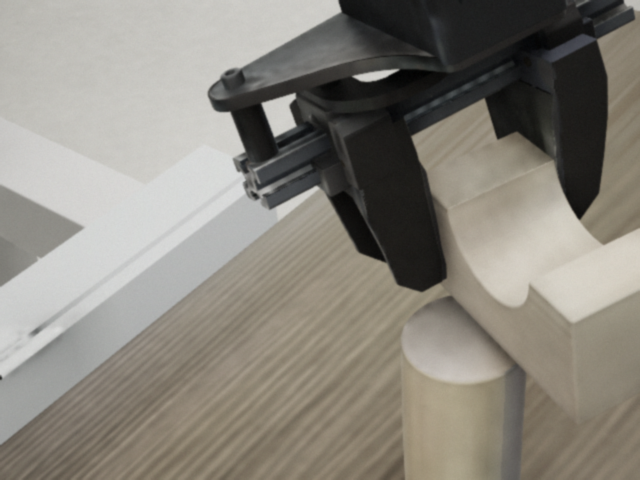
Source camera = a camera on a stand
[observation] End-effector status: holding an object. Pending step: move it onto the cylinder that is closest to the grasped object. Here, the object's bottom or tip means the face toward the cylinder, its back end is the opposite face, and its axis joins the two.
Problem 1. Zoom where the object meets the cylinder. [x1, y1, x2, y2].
[310, 150, 640, 480]
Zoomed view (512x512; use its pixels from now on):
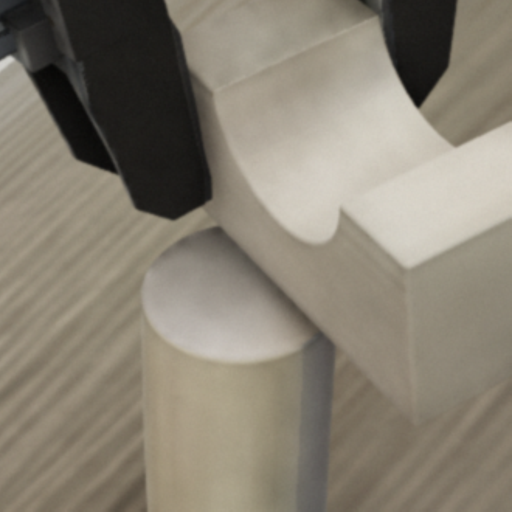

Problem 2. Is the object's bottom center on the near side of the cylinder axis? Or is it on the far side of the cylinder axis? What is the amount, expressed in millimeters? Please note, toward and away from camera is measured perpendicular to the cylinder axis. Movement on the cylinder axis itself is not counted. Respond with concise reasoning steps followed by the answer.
Bottom at [371, 257], cylinder at [239, 286]
Gap along the axis ≈ 3.9 mm
Pushed straight on, it lands at [370, 276]
Its miss has a component of 14.5 px to the far side
Scale that way ≈ 4.59 px/mm
Offset = 14.5 / 4.59 = 3.2 mm
Answer: Far side, 3.2 mm

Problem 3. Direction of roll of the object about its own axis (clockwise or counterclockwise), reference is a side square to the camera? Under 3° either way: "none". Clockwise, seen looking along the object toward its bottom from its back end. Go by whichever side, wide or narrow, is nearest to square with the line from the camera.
Counterclockwise

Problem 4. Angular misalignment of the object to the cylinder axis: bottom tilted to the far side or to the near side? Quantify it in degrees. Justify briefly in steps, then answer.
Bottom at [371, 257]
20 mm back along its center line: [363, 153]
If it were straight, that would be at [377, 152]
The difference has a component of 1.4 px to the near side
At about 4.48 px/mm, that's 1.4 / 4.48 = 0.3 mm
Its back end leans asin(0.3 / 20) = 1° that way, so its bottom points to the far side
Answer: Far side, 1°

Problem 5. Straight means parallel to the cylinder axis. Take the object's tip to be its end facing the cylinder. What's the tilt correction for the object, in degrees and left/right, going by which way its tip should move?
5° left

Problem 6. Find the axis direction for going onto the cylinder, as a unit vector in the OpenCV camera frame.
[0.08, 0.78, 0.62]

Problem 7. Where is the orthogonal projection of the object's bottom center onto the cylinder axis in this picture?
[238, 267]

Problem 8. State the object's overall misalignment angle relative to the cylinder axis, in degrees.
6°
